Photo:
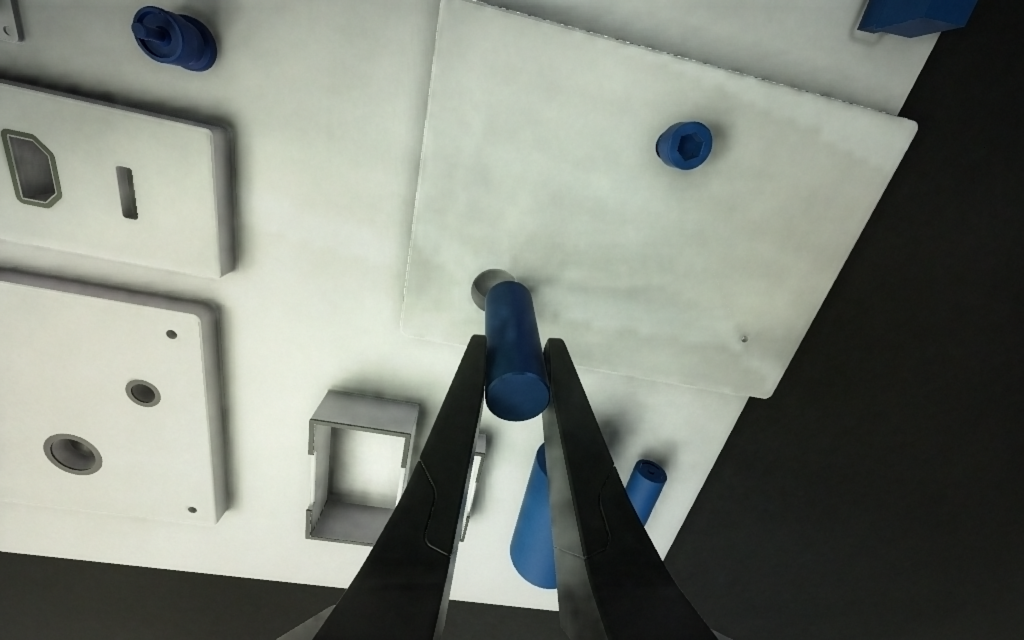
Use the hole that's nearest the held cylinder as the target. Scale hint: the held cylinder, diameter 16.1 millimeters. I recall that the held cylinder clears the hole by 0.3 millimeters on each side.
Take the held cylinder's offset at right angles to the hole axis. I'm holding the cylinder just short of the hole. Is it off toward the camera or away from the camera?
It's off away from the camera.
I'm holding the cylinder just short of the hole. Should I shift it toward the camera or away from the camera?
I should shift it toward the camera.
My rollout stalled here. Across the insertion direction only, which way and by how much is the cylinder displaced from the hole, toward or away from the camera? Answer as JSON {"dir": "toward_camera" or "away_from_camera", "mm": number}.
{"dir": "away_from_camera", "mm": 1.4}
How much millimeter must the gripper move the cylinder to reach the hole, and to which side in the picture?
4.5 mm to the left
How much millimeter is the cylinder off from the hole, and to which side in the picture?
4.5 mm to the right
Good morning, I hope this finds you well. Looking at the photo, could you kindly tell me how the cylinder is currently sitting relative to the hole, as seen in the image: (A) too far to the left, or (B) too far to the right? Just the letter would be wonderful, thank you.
B
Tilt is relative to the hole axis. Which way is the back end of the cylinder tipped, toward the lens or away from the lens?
Away from the lens
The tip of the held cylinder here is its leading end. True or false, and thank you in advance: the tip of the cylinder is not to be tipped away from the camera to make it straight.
False
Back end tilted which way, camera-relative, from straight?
Away from the camera.
